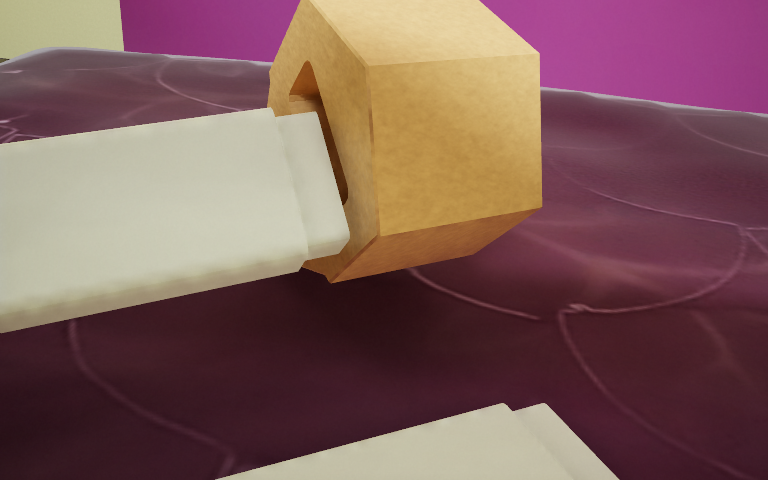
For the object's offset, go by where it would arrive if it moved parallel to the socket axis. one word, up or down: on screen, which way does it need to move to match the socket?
up
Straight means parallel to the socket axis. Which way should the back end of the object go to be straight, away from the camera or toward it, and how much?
Toward the camera, 6 degrees.
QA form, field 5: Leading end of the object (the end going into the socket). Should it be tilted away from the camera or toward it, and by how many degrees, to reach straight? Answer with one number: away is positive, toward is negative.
6°
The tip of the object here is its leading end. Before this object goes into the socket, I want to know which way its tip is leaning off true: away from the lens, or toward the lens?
Toward the lens
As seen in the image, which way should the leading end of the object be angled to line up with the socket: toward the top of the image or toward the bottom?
bottom
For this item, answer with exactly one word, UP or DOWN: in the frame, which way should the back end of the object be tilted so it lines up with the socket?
UP
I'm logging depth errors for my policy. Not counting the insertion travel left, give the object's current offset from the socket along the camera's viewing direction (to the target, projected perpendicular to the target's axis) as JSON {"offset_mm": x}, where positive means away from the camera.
{"offset_mm": -11}
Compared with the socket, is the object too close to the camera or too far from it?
Too close
